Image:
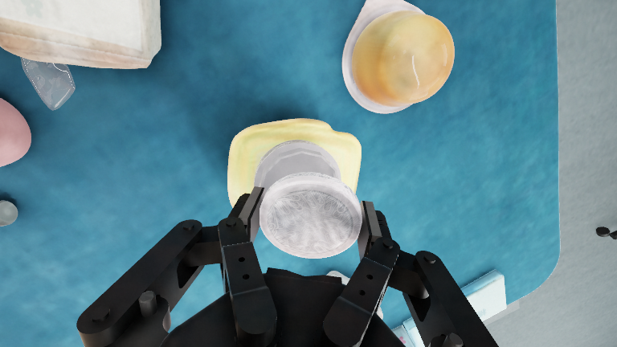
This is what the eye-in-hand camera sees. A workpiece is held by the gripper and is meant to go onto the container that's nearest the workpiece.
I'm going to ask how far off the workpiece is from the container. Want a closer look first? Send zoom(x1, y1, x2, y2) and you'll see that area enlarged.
zoom(210, 80, 400, 270)
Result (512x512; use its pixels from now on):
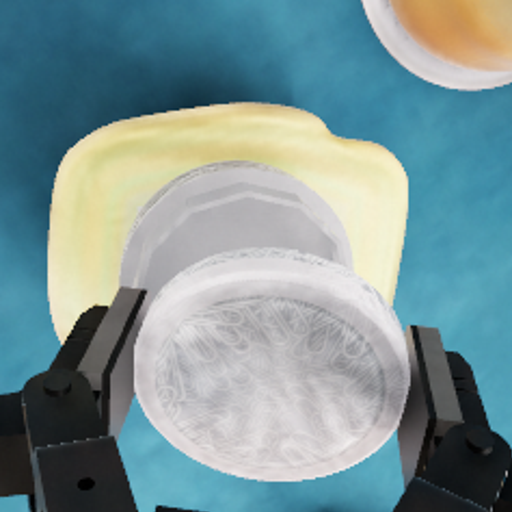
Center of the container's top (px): (245, 298)
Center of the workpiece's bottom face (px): (272, 360)
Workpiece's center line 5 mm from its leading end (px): (270, 374)
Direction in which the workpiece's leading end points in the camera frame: [0.08, -0.54, 0.84]
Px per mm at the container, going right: 4.0
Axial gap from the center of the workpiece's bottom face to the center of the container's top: 18.7 mm
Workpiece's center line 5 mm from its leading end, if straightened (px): (276, 371)
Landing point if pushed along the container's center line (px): (257, 323)

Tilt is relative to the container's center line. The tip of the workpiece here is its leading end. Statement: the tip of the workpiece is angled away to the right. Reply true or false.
true

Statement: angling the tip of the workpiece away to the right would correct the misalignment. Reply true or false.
false

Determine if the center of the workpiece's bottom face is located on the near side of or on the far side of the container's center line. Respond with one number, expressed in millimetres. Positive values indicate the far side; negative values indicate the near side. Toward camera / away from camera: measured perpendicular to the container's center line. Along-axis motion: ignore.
8.0

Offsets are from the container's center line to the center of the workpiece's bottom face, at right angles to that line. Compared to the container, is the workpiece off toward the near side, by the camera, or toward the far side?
Toward the far side, 8.0 mm.

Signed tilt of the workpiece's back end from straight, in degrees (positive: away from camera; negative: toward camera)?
+5°

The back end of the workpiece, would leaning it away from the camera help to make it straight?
No
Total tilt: 19°
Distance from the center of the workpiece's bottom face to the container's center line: 8.0 mm
